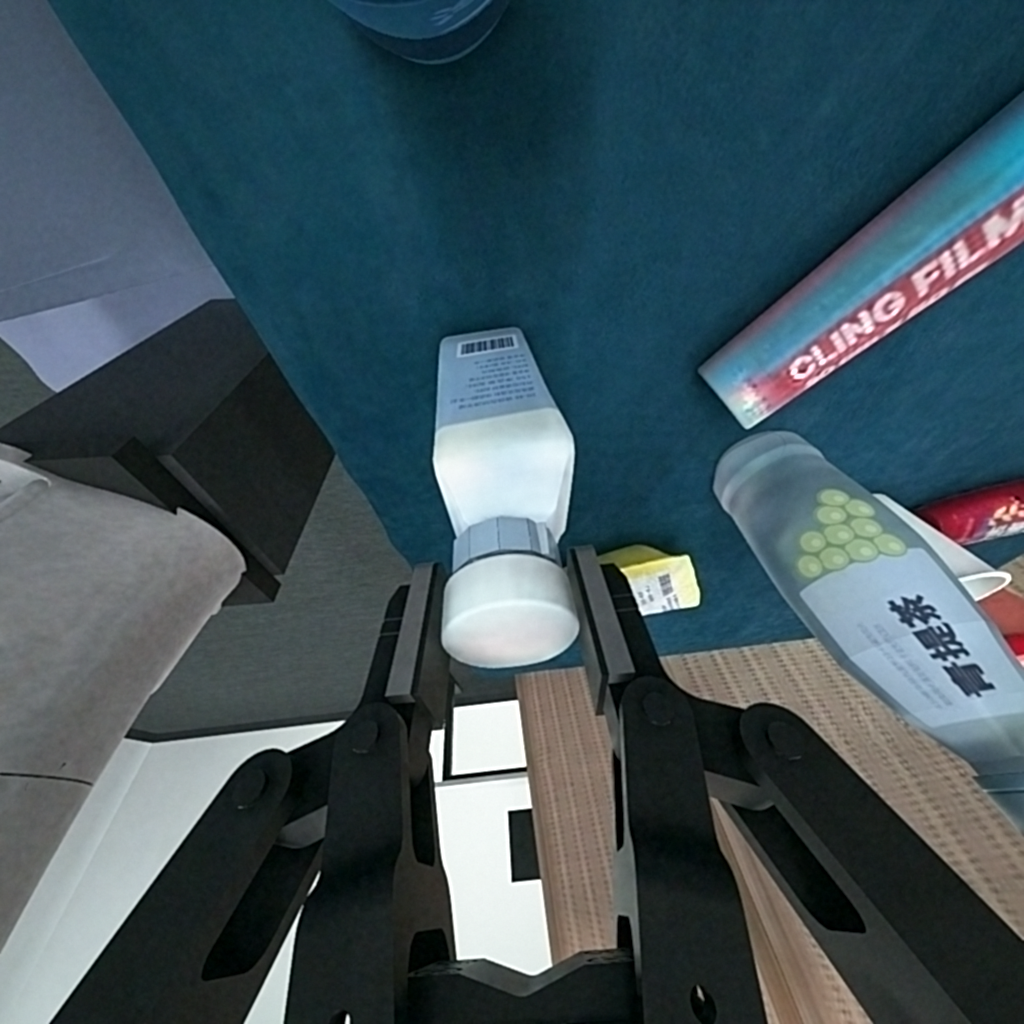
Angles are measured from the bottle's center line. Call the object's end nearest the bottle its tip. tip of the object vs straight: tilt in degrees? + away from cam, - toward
+3°
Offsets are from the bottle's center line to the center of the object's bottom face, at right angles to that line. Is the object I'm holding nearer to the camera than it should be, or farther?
It's farther than it should be.
